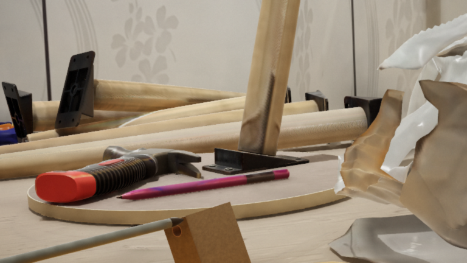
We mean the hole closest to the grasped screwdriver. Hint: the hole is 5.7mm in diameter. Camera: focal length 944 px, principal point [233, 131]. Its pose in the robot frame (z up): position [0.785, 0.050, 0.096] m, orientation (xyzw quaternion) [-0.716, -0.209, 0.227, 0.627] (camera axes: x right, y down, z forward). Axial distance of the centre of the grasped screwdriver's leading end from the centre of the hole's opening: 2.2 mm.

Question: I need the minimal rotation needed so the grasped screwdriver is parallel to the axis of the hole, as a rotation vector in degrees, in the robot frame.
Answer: [1, 0, 6]

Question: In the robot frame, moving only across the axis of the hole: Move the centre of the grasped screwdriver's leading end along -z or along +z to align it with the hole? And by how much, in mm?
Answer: -z, 6.8 mm

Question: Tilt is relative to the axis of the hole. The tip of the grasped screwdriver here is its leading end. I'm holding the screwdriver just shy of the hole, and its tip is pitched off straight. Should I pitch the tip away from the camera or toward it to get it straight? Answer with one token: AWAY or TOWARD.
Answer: AWAY

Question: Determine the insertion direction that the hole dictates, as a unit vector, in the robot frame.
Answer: [0.00, 1.00, 0.00]

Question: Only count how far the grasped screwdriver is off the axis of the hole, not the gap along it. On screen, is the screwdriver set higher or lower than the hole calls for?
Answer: higher

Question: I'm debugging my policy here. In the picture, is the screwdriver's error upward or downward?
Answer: Upward

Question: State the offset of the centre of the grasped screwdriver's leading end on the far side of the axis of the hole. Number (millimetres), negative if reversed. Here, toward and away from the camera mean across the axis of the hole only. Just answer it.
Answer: -8.1

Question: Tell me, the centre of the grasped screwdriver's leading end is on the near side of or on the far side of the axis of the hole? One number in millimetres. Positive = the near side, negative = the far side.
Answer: +8.1
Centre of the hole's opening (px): [176, 231]
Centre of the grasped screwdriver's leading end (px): [182, 219]
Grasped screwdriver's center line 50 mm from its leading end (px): [109, 238]
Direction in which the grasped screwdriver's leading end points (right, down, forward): [0.66, -0.10, 0.74]
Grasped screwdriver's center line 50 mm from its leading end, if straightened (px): [116, 241]
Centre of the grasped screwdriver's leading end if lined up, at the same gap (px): [174, 231]
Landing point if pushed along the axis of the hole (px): [185, 219]
